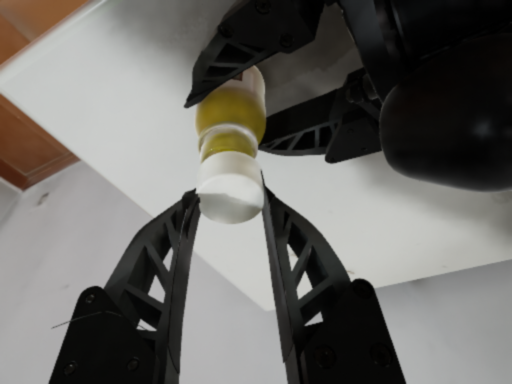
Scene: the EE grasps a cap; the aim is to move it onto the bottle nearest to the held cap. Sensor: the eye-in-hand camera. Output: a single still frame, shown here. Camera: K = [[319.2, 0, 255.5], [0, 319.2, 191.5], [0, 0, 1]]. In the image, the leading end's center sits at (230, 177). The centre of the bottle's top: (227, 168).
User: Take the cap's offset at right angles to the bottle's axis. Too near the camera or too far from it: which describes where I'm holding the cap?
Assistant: Too near the camera.
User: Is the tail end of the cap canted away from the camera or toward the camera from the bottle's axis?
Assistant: Toward
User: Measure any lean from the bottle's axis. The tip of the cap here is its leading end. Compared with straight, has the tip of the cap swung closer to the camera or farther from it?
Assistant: farther
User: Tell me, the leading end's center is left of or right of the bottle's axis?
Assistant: Right
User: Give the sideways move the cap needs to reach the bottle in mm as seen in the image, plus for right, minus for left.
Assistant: -2 mm
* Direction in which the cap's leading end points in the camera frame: [-0.06, -0.68, 0.73]
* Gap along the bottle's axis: 10 mm
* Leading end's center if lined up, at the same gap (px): (226, 181)
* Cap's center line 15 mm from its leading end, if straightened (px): (228, 201)
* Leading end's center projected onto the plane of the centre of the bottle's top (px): (231, 163)
